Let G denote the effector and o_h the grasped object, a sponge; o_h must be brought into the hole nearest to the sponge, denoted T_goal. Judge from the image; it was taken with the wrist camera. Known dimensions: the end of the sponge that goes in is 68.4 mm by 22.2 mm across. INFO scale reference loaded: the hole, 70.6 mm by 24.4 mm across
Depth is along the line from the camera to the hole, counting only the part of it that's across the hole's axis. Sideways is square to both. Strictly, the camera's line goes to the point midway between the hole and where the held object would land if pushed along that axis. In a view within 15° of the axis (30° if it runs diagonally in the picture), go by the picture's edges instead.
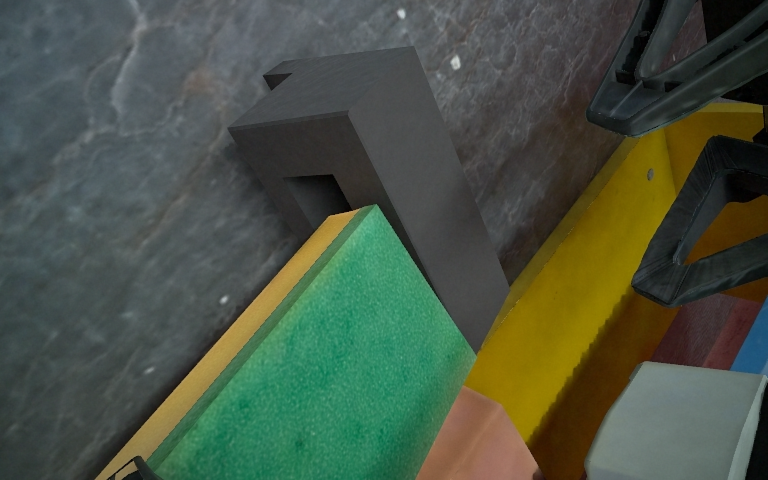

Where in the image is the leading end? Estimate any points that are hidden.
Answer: (406,287)

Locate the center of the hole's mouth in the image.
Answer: (353,255)

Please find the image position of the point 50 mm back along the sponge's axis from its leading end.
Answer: (324,410)

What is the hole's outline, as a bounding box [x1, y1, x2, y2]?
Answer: [281, 174, 416, 326]

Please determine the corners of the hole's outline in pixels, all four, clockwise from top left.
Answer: (281,176), (332,174), (416,326), (368,318)

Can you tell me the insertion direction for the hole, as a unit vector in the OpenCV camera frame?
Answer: [0.50, -0.66, 0.56]

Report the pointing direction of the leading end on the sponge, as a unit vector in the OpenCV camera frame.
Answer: [0.49, -0.65, 0.59]

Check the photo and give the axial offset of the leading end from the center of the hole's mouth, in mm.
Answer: 3.4 mm

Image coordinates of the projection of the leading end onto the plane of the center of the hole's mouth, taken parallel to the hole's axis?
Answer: (411,280)

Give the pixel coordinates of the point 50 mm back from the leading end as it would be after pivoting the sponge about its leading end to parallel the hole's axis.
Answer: (323,411)

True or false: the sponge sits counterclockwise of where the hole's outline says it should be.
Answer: True.

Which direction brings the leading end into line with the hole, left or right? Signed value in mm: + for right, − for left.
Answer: -21.5

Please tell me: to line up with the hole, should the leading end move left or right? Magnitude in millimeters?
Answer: Left, 21.5 mm

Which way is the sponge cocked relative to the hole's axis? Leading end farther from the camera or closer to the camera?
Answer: Farther

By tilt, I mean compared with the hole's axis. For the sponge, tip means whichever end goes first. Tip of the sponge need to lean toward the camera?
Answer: Yes

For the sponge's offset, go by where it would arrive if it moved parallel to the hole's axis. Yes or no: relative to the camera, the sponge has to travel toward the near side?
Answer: No

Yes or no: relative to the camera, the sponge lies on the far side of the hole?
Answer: No
